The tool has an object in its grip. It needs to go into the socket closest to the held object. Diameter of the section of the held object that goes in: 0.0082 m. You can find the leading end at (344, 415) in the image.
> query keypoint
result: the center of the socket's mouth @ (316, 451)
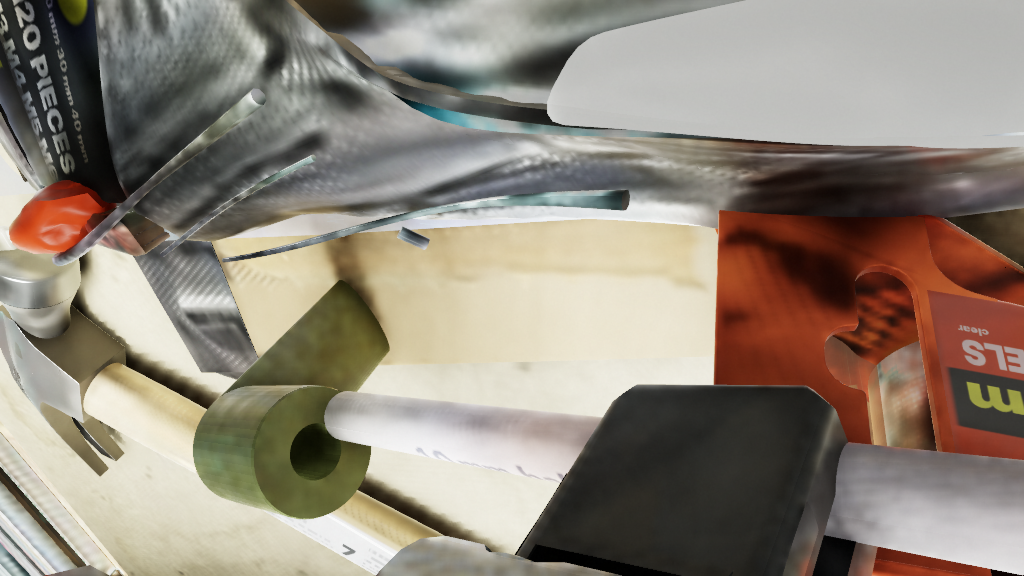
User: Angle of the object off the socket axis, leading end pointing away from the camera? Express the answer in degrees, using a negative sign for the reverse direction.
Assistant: -1

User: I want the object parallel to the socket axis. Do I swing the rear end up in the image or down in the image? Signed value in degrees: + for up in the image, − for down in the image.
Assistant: 3
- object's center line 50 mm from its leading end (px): (567, 448)
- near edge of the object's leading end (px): (323, 412)
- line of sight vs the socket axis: 29°
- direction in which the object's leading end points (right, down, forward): [-0.70, 0.05, 0.71]
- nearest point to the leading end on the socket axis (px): (338, 454)
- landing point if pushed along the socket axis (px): (321, 414)
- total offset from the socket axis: 6.5 mm
